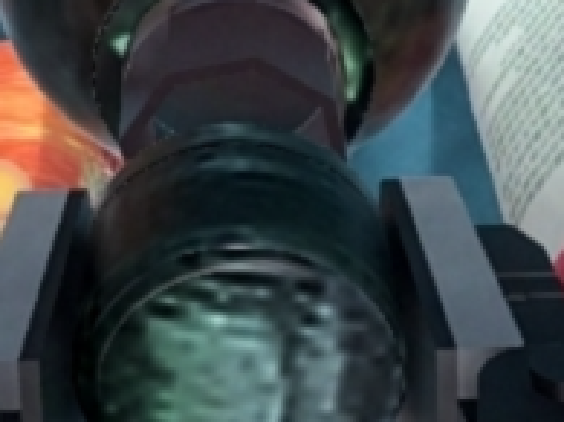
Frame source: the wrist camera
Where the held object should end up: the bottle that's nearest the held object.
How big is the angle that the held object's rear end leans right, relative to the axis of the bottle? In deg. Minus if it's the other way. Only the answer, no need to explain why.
0
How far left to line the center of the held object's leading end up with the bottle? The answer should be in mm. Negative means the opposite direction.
-0.1
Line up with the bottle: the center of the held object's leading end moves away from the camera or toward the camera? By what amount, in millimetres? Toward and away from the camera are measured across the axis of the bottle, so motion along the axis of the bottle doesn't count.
Toward, 3.2 mm
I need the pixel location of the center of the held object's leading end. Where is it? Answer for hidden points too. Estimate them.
(235, 252)
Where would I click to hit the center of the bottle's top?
(234, 159)
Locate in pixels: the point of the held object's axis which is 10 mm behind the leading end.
(238, 320)
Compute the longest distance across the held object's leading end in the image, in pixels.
303 px
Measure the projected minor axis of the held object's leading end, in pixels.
253 px
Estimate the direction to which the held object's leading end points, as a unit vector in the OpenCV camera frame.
[0.01, -0.35, 0.94]
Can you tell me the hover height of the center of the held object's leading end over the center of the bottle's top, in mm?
11.0 mm
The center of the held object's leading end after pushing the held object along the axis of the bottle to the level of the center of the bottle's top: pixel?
(234, 186)
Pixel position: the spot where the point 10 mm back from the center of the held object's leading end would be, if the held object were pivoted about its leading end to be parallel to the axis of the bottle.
(237, 319)
